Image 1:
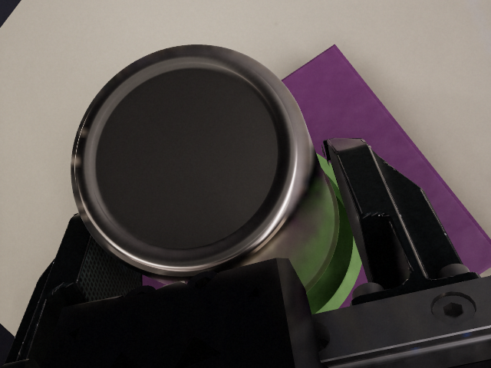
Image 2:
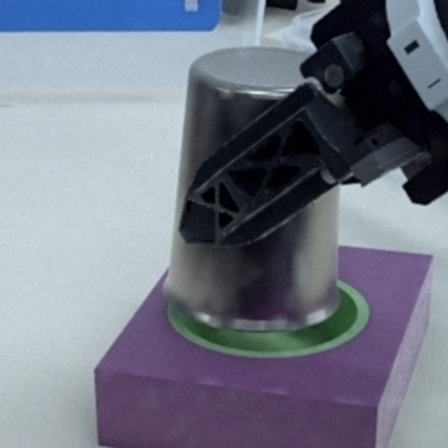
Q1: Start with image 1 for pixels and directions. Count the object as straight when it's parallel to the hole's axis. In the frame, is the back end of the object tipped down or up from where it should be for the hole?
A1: down

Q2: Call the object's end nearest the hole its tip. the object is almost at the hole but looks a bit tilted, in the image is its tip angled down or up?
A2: its tip is angled up.

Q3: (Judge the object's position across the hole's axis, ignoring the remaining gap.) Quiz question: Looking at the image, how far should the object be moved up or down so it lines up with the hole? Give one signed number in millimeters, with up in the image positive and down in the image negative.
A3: -4.3 mm

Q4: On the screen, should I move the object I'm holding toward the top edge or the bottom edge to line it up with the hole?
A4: bottom

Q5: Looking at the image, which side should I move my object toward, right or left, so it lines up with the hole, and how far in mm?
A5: Right, 3.5 mm

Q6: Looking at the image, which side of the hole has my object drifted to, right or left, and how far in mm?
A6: Left, 3.5 mm

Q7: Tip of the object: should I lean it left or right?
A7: Right.
